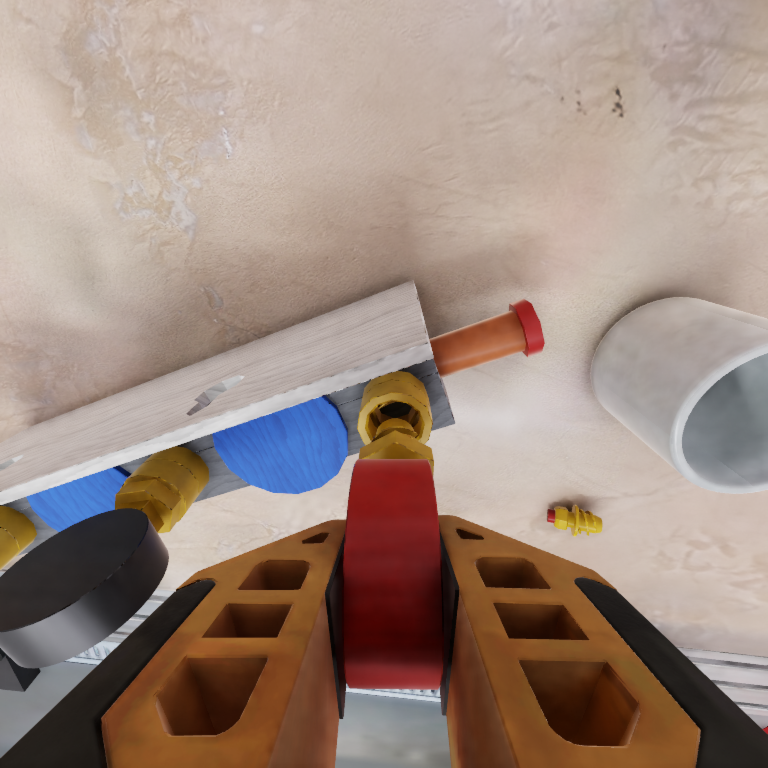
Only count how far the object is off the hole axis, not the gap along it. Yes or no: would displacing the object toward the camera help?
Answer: Yes
